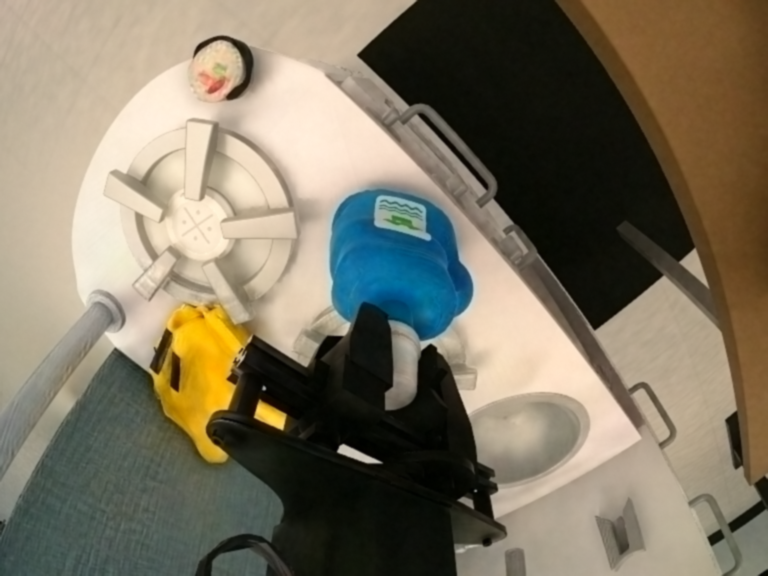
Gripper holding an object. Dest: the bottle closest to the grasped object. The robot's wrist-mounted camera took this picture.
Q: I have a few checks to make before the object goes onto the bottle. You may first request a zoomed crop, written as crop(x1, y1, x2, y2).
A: crop(310, 300, 450, 440)
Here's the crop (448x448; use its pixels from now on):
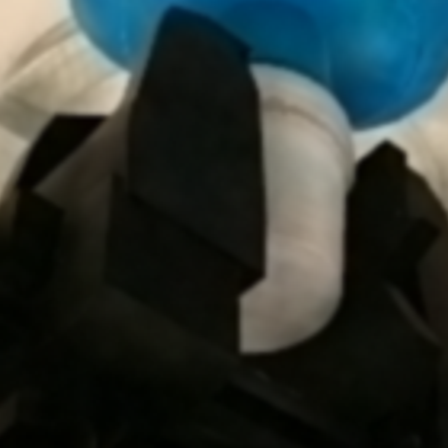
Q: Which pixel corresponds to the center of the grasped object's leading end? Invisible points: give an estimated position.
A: (245, 144)
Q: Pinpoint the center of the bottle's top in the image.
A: (266, 110)
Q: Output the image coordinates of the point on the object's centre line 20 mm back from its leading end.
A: (249, 270)
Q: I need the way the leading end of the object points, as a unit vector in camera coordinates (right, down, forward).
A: [-0.02, -0.55, 0.83]
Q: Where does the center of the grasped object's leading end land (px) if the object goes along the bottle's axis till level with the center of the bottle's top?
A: (245, 135)
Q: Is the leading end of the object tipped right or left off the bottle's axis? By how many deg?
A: Left, 2°
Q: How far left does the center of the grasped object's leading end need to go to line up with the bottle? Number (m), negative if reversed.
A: -0.0024
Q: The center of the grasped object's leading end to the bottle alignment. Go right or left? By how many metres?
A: Right, 0.0024 m
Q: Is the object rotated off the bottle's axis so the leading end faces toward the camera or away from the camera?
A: Toward
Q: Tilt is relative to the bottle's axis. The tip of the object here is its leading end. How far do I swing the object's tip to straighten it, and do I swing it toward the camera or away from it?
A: 3°, away from the camera
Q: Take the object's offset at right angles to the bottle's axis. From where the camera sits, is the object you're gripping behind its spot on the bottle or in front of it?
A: Behind
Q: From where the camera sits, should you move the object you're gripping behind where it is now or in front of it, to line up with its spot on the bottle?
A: In front
